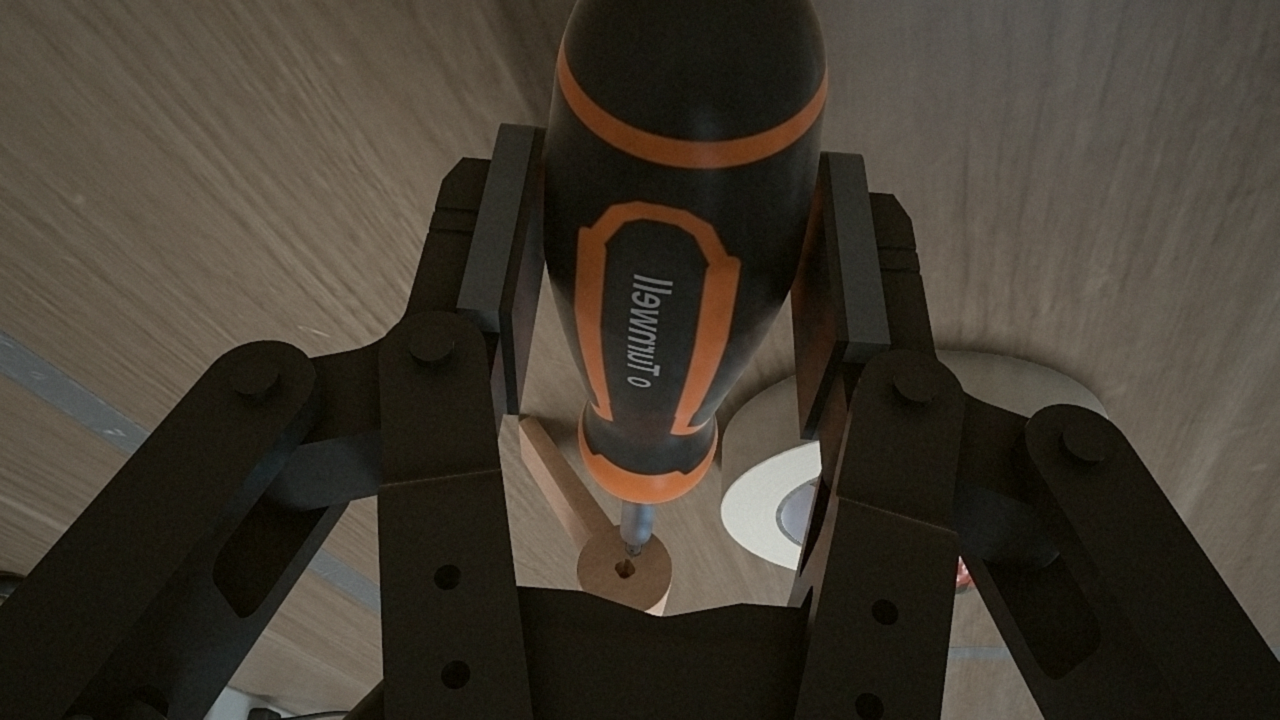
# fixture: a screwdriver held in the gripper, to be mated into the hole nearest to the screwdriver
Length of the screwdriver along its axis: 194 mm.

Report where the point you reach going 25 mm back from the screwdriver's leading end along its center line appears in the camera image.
(636, 523)

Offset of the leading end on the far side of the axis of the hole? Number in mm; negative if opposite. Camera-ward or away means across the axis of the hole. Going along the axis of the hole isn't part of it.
2

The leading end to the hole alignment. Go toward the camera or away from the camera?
toward

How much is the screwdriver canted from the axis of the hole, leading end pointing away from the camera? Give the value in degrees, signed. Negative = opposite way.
1

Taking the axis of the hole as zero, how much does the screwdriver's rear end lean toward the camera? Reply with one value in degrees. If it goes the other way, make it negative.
1

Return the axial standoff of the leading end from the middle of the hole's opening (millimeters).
7

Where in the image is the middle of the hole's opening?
(625, 568)

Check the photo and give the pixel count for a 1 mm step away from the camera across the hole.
3.3

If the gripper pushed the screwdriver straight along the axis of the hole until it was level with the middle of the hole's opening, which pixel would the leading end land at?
(631, 564)

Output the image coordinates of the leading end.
(632, 555)

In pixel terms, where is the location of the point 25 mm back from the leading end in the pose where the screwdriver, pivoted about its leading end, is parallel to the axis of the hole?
(638, 521)
